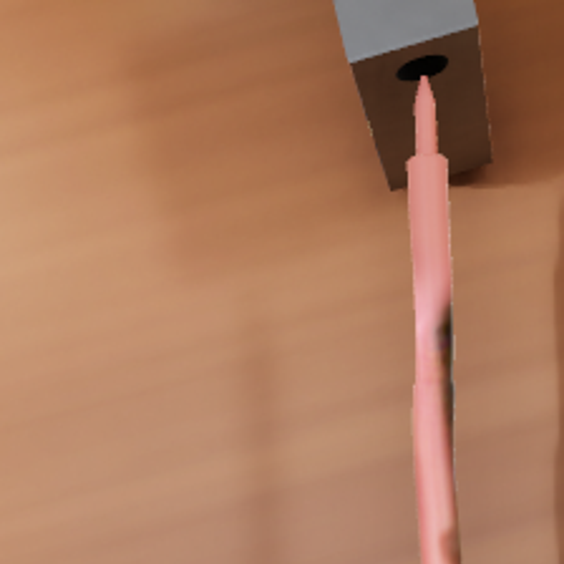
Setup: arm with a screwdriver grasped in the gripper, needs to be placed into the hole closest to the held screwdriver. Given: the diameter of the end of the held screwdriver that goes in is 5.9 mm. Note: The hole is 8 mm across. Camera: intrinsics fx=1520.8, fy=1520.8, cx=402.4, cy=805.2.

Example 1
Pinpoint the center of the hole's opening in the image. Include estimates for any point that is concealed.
(422, 68)

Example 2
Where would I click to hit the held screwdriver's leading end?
(423, 76)

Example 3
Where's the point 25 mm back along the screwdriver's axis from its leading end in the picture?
(434, 252)

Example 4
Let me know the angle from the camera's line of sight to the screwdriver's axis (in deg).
68

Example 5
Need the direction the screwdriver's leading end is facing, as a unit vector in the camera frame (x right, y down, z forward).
[-0.06, -1.00, -0.06]

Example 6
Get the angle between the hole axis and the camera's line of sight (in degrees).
68

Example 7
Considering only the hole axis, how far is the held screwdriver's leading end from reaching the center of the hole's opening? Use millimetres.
2.6 mm

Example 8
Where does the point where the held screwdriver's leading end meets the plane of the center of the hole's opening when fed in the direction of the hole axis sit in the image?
(419, 58)

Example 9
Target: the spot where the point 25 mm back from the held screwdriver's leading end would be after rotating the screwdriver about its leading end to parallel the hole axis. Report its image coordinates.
(464, 247)

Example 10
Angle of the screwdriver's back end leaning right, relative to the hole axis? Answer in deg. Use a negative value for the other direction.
-10

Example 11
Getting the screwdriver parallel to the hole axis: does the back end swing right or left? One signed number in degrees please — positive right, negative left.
10

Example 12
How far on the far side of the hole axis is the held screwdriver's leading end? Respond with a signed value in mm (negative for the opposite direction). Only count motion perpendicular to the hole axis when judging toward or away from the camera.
-3.5
